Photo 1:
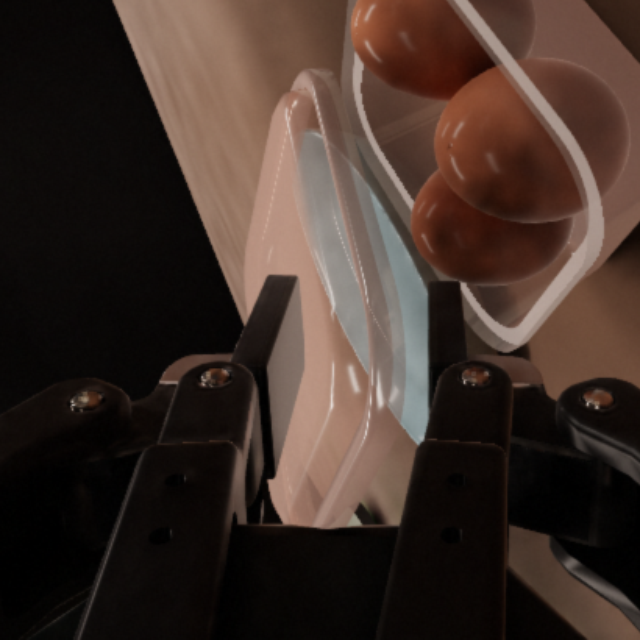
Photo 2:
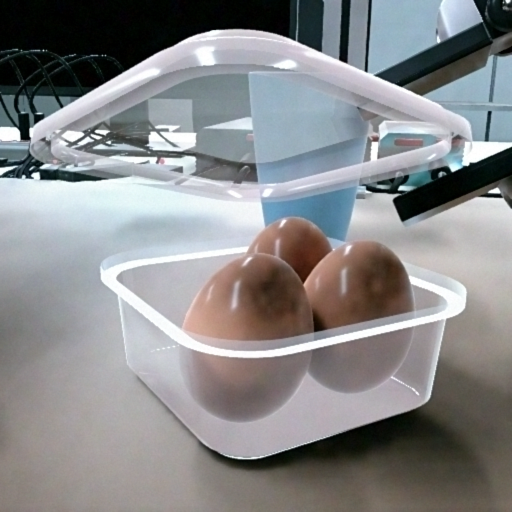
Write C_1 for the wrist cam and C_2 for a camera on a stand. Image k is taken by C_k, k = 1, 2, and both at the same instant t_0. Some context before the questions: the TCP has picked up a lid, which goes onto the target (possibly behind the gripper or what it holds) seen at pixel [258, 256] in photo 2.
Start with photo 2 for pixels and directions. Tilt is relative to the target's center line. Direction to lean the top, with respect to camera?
Toward the camera.

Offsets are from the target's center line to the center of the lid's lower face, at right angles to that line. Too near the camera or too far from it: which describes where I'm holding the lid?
Too near the camera.

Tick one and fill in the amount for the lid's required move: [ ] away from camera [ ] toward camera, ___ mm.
Away from camera, 3 mm

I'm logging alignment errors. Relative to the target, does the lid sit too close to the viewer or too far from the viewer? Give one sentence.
It sits too close to the viewer.

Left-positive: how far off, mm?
4 mm

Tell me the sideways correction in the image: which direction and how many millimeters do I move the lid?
Right, 4 mm

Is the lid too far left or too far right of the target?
left
